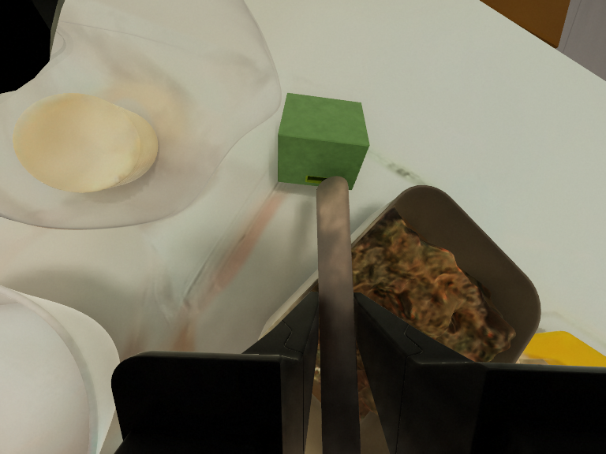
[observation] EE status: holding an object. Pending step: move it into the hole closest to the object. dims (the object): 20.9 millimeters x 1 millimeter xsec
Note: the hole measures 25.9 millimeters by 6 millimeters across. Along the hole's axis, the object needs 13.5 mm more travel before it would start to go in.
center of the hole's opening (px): (324, 180)

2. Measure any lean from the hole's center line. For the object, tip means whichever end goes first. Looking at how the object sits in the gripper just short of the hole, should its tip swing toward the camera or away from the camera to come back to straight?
Its tip should swing 1.9° away from the camera.

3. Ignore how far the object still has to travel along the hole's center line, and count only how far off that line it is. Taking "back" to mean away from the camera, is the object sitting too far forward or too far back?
too far forward

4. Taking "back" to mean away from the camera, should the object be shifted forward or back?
back
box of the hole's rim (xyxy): [306, 175, 341, 185]
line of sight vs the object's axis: 43.5°
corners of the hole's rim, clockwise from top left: (307, 175), (341, 179), (340, 185), (306, 181)

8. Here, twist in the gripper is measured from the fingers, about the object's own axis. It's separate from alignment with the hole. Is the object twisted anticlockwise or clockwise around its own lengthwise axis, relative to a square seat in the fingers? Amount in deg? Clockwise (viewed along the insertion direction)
20.3° anticlockwise
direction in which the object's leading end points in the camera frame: [0.05, -0.83, 0.55]

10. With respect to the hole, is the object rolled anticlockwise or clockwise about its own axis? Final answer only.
anticlockwise

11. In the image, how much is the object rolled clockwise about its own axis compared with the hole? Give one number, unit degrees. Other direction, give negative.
-28.0

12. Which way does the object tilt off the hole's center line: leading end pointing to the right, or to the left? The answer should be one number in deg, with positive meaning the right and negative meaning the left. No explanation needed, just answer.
-0.6
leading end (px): (331, 177)

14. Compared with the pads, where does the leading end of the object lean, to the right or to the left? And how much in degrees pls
0.7° right
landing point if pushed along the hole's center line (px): (331, 164)
